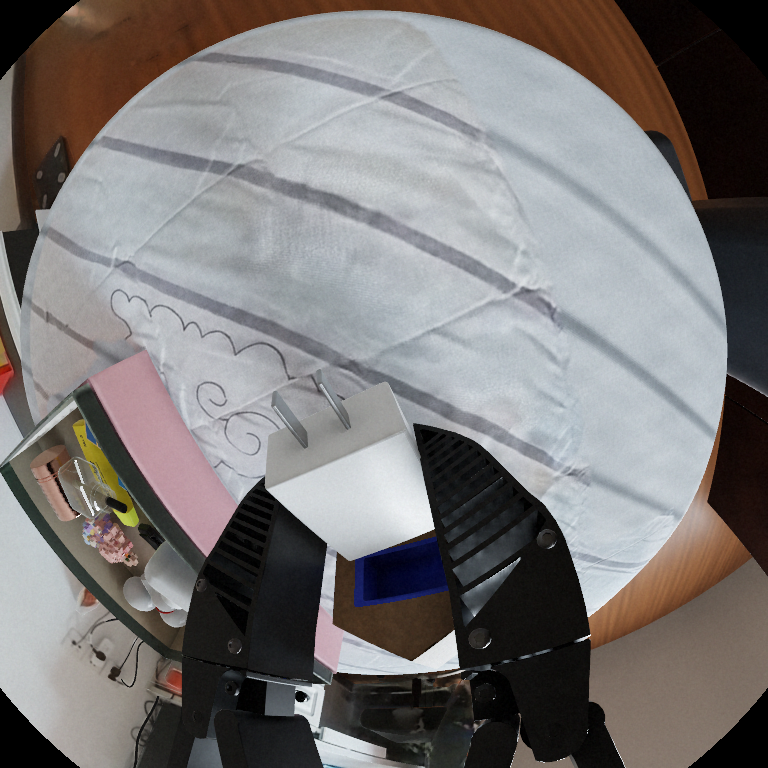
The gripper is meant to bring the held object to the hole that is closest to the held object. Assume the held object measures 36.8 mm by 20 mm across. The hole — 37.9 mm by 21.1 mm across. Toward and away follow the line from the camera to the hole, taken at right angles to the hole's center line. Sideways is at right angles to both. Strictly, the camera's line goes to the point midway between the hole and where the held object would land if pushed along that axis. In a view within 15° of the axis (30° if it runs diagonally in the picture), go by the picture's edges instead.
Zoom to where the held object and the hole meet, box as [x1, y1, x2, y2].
[220, 290, 600, 670]
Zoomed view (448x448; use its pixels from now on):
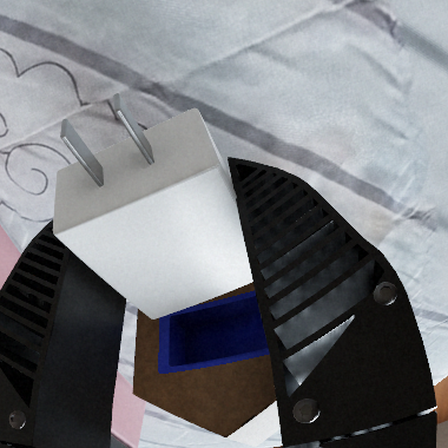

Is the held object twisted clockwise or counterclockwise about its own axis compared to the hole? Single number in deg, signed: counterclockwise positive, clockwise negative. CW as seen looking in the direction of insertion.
10

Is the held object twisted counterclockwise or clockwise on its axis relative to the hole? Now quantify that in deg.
counterclockwise, 10°

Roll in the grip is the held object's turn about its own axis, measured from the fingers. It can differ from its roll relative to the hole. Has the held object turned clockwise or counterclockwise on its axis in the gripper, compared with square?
counterclockwise

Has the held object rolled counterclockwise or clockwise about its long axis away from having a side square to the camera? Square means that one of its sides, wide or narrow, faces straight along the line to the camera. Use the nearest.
clockwise

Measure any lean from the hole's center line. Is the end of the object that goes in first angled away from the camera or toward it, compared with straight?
away

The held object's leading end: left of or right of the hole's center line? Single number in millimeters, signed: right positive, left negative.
9.4

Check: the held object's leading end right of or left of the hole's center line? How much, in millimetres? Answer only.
right, 9.4 mm

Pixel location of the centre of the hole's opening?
(218, 331)

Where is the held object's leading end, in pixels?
(203, 271)

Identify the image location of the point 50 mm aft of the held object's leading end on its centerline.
(119, 157)

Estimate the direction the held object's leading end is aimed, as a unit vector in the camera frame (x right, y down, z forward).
[0.36, 0.73, 0.58]

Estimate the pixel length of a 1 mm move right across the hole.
2.9

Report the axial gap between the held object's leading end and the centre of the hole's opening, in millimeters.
32.2 mm

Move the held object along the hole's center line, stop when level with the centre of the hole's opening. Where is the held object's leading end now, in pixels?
(240, 315)

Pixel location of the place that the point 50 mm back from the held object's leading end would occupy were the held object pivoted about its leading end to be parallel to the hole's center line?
(111, 149)

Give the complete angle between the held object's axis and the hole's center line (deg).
5°
